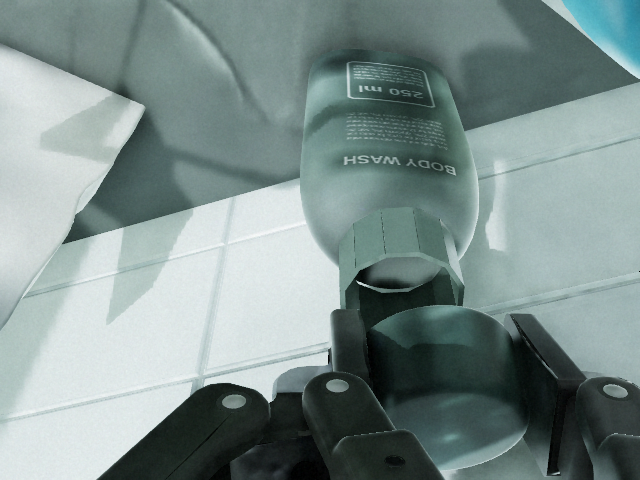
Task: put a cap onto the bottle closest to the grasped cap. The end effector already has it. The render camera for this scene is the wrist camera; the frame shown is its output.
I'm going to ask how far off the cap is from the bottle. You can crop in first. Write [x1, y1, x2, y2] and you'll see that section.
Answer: [240, 180, 540, 480]
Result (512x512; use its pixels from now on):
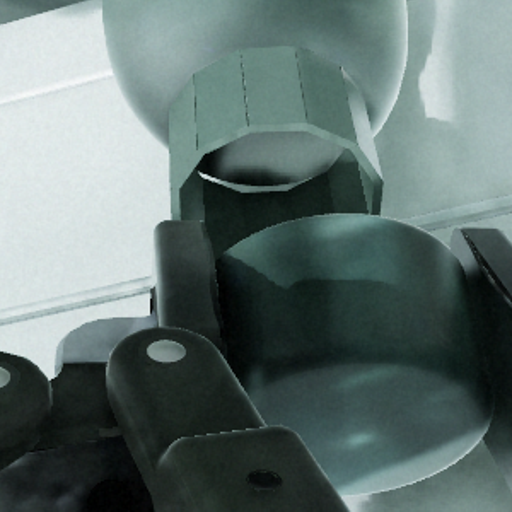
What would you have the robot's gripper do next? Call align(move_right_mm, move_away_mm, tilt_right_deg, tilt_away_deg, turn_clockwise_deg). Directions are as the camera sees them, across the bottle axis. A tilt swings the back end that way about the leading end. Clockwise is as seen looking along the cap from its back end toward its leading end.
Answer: align(-5.9, -2.9, 1, -5, 0)
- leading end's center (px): (328, 288)
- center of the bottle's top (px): (275, 205)
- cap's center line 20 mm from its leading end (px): (348, 411)
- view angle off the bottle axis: 43°
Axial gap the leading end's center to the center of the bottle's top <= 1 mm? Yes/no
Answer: no
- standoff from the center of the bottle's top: 15.6 mm
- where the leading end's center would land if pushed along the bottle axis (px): (315, 214)
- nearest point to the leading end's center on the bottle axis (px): (285, 280)
